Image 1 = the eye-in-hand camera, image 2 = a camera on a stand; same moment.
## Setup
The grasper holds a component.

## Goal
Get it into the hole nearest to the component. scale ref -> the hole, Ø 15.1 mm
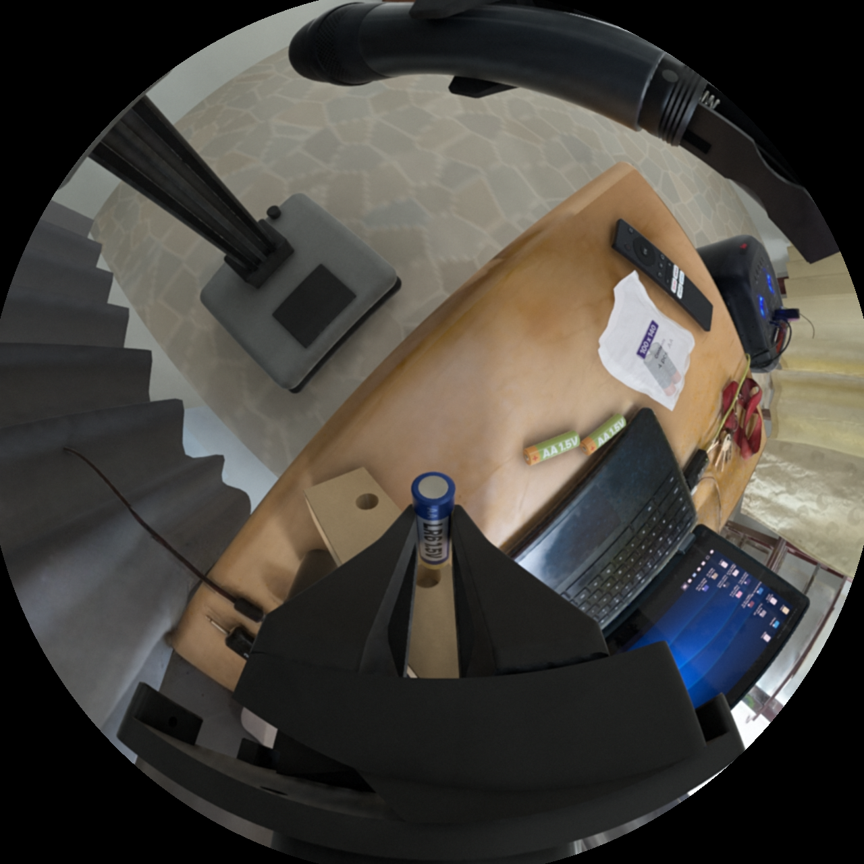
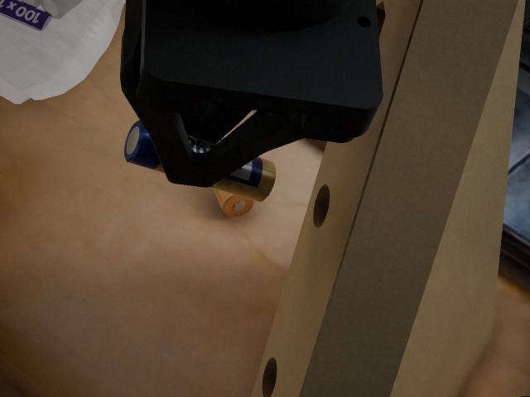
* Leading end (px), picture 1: (434, 556)
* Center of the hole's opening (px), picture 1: (426, 575)
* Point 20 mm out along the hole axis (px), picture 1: (425, 552)
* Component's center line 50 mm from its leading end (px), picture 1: (433, 487)
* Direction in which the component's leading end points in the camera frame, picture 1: [0.02, 0.76, 0.65]
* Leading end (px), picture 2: (268, 182)
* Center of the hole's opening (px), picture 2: (321, 206)
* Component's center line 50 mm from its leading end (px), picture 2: (133, 140)
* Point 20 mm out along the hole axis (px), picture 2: (266, 195)
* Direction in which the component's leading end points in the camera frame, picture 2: [0.87, 0.26, 0.41]
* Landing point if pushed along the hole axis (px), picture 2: (323, 193)
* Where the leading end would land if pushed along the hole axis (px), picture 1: (434, 578)

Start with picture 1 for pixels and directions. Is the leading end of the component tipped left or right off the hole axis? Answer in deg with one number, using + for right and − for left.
1

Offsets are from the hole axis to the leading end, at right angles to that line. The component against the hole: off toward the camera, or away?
toward the camera

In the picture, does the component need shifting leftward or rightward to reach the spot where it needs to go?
It needs shifting leftward.

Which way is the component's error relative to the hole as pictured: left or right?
Right

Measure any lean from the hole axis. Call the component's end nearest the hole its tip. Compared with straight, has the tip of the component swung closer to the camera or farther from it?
farther
